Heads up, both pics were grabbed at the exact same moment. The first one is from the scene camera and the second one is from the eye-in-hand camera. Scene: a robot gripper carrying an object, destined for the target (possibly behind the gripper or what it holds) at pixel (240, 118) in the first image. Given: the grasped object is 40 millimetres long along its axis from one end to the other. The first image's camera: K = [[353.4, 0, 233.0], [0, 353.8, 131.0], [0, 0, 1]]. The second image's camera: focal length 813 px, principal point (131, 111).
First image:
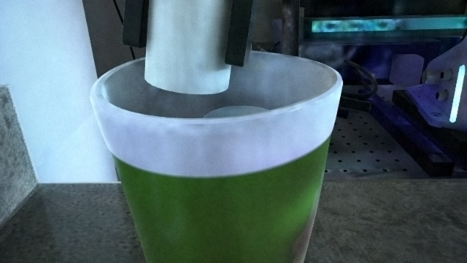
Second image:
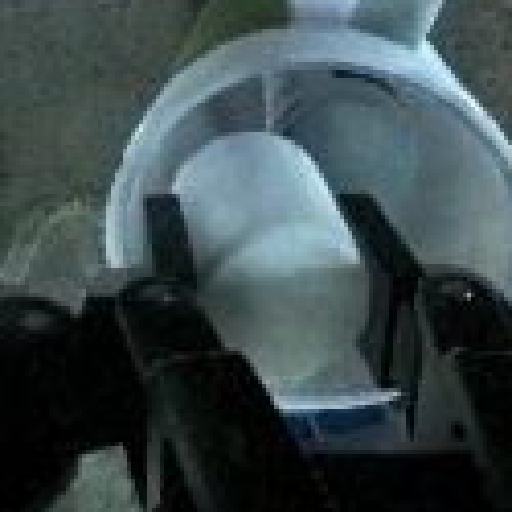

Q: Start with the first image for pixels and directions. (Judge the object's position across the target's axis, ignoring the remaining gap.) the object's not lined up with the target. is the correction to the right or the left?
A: to the right
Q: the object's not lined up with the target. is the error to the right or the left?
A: to the left
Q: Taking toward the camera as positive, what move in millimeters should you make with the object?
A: 3 mm
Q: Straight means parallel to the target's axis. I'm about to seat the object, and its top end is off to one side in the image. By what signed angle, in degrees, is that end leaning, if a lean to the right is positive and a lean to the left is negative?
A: 9.7°
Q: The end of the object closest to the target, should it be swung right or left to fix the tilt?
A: It should be swung right.
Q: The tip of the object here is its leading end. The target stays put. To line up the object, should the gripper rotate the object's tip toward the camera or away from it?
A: Rotate the tip 1.6° away from the camera.
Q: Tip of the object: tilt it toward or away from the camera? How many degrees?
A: Away, 1.6°
